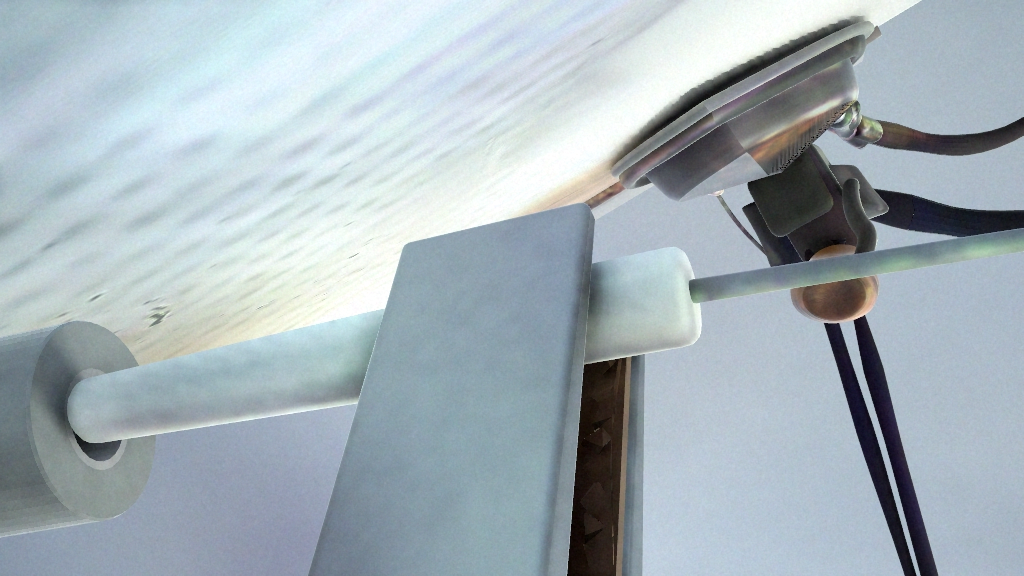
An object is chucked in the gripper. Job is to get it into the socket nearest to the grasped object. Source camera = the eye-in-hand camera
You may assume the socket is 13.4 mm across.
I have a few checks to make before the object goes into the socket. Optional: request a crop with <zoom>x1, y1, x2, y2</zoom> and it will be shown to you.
<zoom>0, 196, 380, 576</zoom>
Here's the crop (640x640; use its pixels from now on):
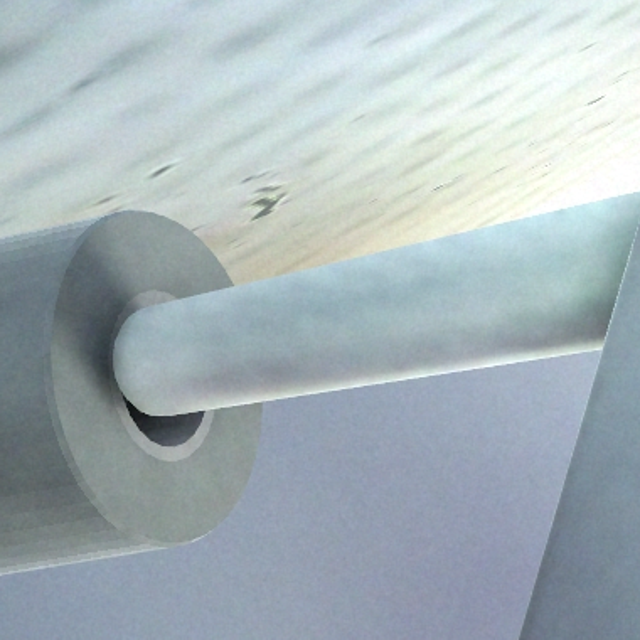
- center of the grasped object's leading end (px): (143,363)
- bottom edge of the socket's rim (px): (177,446)
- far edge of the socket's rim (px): (206,366)
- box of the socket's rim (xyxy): [118, 304, 208, 447]
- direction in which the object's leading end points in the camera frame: [-0.93, 0.19, 0.33]
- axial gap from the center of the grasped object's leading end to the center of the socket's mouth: 1.4 mm
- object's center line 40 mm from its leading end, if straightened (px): (535,288)
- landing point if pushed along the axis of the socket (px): (130,366)
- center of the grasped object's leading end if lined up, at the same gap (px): (177,372)

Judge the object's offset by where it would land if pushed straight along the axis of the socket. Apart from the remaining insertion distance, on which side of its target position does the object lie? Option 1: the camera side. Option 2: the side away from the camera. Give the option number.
1

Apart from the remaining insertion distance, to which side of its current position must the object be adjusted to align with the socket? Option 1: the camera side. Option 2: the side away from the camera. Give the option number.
2

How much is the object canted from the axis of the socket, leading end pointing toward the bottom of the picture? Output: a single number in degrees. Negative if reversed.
0

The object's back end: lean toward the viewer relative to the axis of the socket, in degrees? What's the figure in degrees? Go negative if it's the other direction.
+3

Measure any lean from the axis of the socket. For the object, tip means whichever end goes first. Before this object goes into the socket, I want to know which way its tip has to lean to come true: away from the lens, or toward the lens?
Toward the lens
